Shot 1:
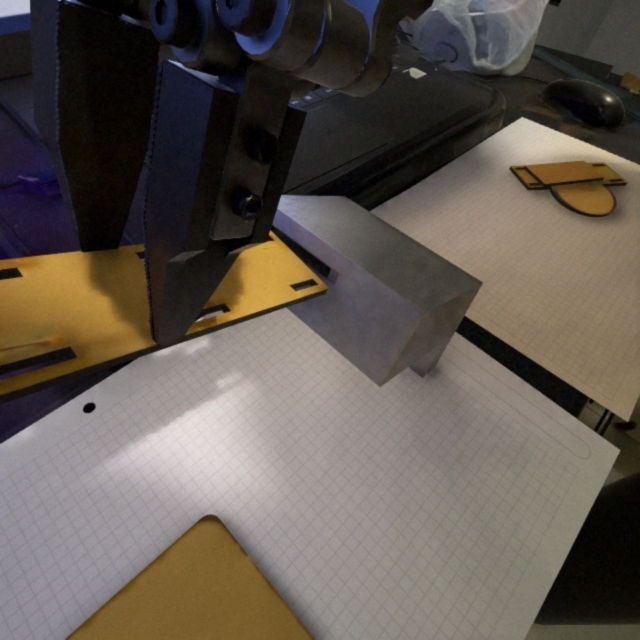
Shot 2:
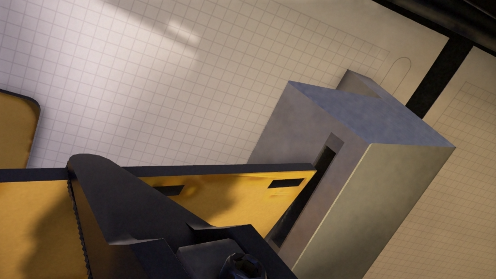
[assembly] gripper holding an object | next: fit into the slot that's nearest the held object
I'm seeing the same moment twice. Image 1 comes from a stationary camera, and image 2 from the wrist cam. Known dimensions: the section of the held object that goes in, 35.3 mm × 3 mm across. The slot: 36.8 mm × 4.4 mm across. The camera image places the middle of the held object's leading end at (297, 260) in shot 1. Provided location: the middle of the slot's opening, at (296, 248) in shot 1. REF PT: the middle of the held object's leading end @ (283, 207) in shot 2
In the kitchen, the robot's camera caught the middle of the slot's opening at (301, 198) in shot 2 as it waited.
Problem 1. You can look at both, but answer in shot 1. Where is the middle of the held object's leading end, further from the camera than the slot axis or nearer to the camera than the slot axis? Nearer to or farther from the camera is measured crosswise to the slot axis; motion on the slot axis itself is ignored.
nearer
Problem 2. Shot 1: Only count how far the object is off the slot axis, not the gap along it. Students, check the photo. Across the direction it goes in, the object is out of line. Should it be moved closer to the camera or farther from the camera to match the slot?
Farther
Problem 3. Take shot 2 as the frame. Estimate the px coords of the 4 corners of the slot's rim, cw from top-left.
(325, 144), (336, 153), (279, 248), (270, 238)
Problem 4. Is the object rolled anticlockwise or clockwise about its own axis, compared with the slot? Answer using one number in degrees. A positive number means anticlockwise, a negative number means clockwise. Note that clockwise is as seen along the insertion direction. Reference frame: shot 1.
-8.9
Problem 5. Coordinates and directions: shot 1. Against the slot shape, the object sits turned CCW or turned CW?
CW
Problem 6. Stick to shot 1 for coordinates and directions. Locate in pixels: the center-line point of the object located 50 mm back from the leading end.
(185, 285)
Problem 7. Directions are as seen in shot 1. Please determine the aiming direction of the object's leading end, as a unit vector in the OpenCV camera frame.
[0.61, -0.26, 0.75]
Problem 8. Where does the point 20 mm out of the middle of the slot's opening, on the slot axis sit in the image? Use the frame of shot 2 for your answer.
(256, 203)
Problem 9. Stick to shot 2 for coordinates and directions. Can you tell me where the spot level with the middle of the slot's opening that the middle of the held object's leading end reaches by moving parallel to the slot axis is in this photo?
(289, 206)
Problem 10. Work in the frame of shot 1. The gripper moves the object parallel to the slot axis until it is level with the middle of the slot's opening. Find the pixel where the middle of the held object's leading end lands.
(302, 260)
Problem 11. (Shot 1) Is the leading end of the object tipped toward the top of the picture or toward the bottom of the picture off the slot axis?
up
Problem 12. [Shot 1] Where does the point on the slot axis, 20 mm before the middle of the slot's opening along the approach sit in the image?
(258, 253)
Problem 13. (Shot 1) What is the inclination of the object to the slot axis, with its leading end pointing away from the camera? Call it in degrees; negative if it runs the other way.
+0.3
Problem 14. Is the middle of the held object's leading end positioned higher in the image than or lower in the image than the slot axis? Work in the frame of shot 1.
lower
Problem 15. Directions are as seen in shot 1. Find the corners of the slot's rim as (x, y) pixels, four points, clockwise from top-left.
(267, 221), (331, 268), (327, 278), (264, 231)
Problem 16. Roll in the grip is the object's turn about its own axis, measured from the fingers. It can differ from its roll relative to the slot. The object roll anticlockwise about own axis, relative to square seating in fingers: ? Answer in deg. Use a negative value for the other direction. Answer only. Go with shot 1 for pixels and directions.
-8.8
